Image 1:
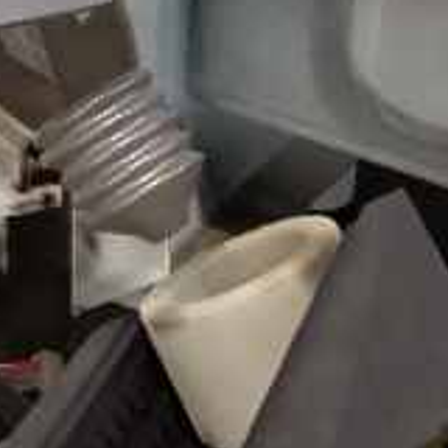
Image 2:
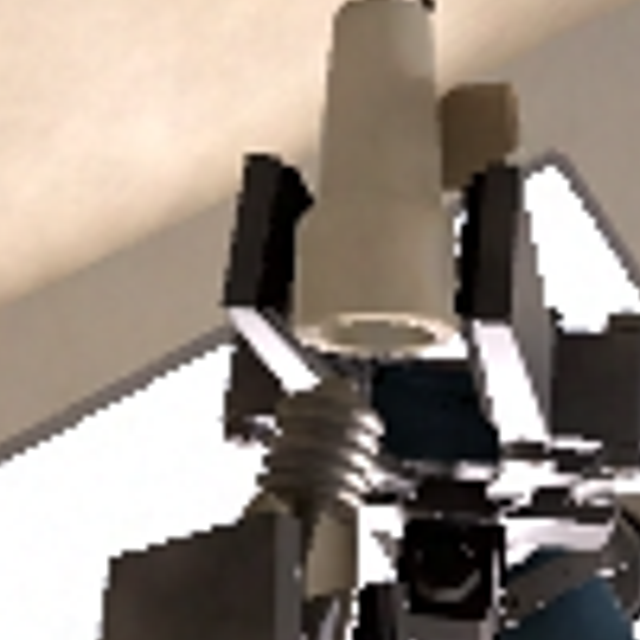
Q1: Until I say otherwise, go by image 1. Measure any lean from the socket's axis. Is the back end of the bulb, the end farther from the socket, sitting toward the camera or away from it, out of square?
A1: Away from it

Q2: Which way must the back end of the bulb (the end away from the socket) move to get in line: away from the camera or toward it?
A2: Toward it

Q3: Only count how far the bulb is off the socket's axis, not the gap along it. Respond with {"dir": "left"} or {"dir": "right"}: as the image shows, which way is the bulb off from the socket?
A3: {"dir": "left"}

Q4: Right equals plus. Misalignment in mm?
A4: -4.4 mm

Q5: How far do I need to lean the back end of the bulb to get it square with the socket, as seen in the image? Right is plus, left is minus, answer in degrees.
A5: 7°
